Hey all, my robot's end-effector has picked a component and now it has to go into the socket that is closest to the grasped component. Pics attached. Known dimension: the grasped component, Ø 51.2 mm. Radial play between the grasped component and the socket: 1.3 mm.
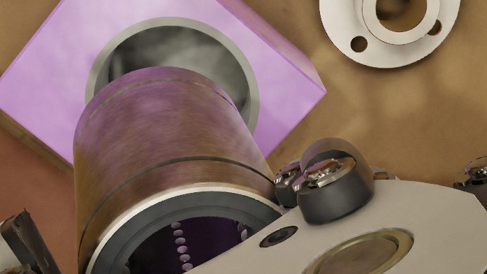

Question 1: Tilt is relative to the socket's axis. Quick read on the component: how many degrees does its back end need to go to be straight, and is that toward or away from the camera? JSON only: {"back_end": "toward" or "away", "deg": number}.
{"back_end": "toward", "deg": 4}
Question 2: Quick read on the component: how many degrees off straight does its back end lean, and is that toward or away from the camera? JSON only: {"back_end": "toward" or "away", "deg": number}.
{"back_end": "away", "deg": 4}
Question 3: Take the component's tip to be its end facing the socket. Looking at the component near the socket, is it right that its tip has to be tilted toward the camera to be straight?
No
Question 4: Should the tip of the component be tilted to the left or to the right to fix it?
The tip should be tilted to the right.
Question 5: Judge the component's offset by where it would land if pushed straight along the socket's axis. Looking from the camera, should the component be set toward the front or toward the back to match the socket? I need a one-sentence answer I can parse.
It should be set toward the front.
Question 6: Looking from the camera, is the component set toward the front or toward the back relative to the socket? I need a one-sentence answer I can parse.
It is set toward the back.
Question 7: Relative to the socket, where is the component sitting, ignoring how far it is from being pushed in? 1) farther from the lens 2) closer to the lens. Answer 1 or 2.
1
